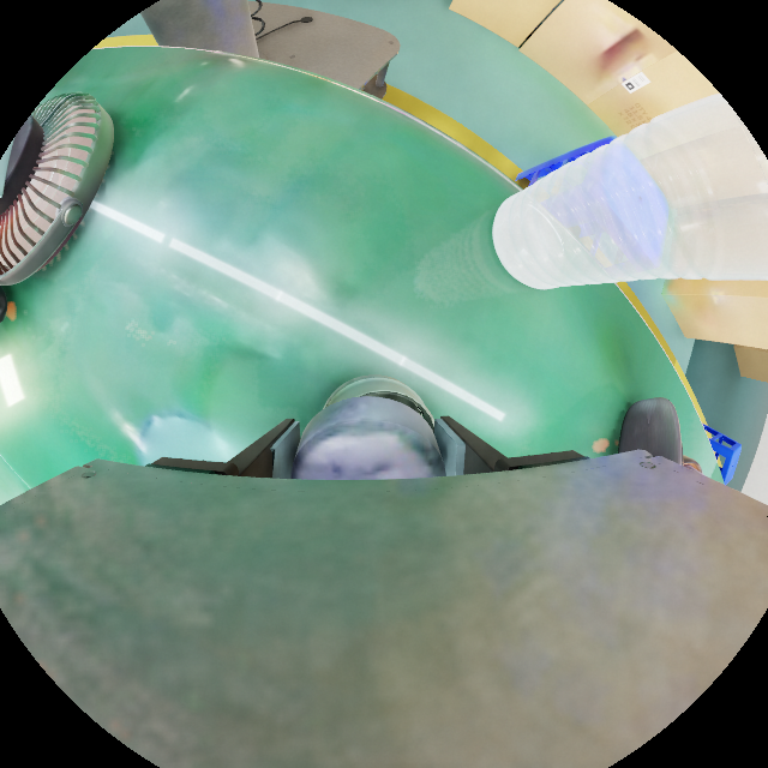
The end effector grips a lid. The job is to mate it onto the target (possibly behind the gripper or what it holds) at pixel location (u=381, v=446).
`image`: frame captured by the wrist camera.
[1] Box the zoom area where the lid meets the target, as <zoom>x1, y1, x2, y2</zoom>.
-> <zoom>230, 330, 510, 610</zoom>
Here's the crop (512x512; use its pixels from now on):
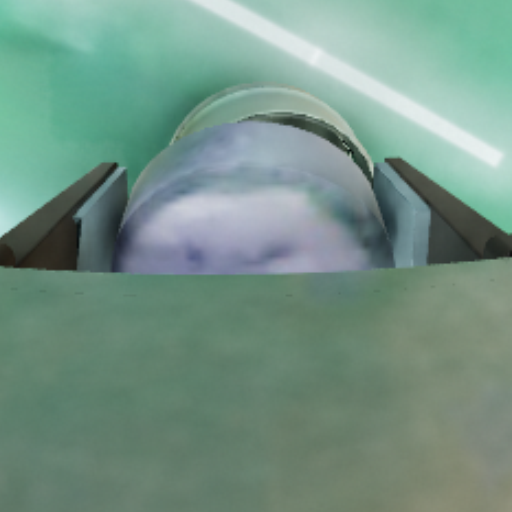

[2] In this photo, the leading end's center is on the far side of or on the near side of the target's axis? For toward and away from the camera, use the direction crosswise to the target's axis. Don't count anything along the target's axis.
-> near side

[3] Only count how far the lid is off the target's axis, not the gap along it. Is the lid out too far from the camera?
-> No

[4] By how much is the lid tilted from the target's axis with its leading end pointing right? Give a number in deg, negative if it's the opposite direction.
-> 11

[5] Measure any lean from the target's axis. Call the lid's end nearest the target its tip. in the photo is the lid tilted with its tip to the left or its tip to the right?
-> right

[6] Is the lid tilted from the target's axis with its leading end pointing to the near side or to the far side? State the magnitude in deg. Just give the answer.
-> near side, 11 degrees

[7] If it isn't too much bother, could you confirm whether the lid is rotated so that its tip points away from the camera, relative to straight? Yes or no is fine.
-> No

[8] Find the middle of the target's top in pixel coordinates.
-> (277, 213)

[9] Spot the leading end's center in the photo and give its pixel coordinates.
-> (252, 234)

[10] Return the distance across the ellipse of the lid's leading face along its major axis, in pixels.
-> 253 px

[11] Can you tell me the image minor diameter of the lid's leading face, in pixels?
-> 198 px

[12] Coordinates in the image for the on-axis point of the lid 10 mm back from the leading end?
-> (252, 261)

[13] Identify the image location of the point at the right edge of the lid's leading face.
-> (377, 203)

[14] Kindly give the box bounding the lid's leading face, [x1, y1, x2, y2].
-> [126, 122, 378, 320]

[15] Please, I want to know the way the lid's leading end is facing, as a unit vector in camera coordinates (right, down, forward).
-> [-0.05, -0.42, 0.91]

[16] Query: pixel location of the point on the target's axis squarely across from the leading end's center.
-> (285, 233)

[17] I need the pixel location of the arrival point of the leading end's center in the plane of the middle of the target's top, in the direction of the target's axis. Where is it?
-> (246, 215)
